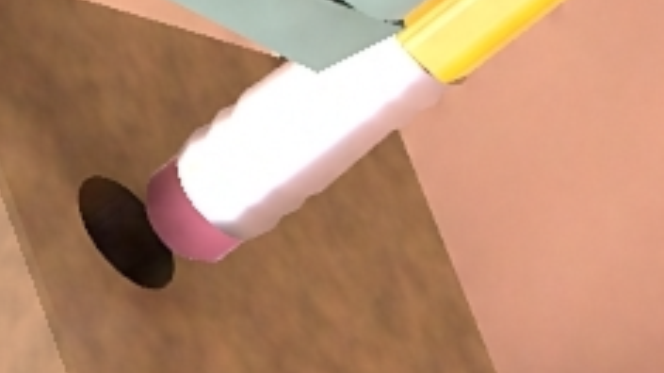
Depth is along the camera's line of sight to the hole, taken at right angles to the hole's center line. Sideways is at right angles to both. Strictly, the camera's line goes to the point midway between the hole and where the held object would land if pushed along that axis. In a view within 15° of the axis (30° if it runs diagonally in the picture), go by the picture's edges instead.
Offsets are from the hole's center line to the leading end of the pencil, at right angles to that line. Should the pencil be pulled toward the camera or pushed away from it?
pulled
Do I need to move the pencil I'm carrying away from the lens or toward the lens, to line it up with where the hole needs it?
I need to move it toward the lens.
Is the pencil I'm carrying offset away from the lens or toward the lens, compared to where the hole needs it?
It's offset away from the lens.
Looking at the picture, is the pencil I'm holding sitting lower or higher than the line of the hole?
lower
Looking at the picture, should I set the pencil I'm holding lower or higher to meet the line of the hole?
higher
